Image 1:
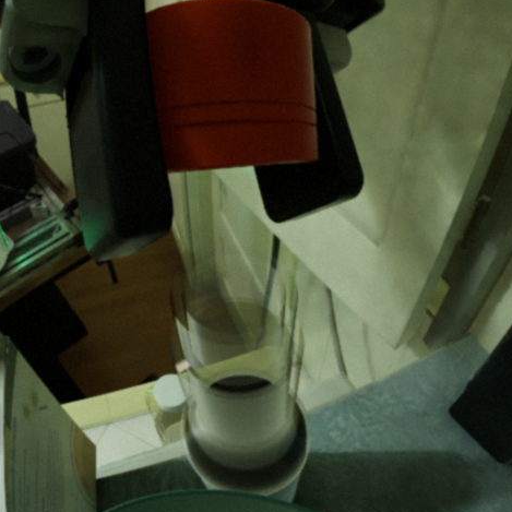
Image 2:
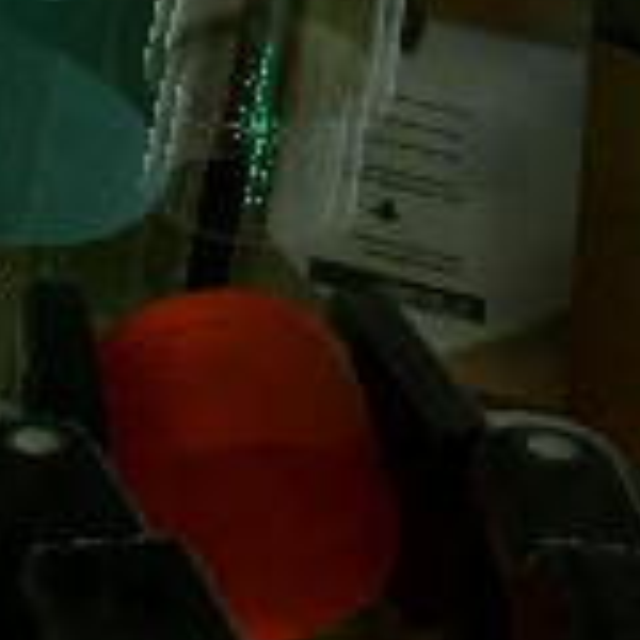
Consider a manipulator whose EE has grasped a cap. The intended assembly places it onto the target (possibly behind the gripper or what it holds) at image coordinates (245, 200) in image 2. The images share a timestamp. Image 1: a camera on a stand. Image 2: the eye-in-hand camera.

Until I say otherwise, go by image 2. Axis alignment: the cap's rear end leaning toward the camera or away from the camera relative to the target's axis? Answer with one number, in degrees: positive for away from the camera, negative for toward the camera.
-28

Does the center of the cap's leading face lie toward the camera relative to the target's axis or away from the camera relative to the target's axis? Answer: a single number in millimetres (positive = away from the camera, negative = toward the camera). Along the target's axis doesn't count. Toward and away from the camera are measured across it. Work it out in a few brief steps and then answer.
Image 2: leading end at [212, 396], target at [245, 200]
Image 1: leading end at [220, 168], target at [233, 290]
Let g be the gap along the axis, d the offset away from image 2's camera, and s the offset to the right in image 2
s ≈ 0.0 mm
In image 2 it looks 22.4 mm out along the axis: 0.89 g + 0.46 d = 22.4
In image 1 it looks 19.3 mm out along the axis: 0.66 g - 0.6 d + 0.46 s = 19.3
Solving: g = 26.6 mm, d = -2.9 mm
Answer: -2.9

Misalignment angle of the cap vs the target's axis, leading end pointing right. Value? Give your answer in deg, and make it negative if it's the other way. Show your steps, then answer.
Leading end at [212, 396]
20 mm back along its center line: [241, 535]
If it were straight, that would be at [182, 573]
The difference has a component of 51.2 px right
At about 9.88 px/mm, that's 51.2 / 9.88 = 5.2 mm
Its rear end leans asin(5.2 / 20) = 15° that way, so its leading end points left
Answer: -15
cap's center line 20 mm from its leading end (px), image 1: [216, 47]
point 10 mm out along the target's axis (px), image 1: [232, 254]
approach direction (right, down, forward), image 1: [-0.17, 0.78, 0.60]
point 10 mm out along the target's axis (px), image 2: [232, 273]
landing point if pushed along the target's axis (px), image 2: [247, 189]
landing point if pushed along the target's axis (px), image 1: [224, 282]

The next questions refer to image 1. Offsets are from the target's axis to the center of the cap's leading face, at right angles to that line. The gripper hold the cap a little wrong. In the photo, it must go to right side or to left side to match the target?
Right side

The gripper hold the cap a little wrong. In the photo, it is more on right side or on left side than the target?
Left side

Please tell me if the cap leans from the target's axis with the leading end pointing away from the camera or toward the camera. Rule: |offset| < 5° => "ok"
toward

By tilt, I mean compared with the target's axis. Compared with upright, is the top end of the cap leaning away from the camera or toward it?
away
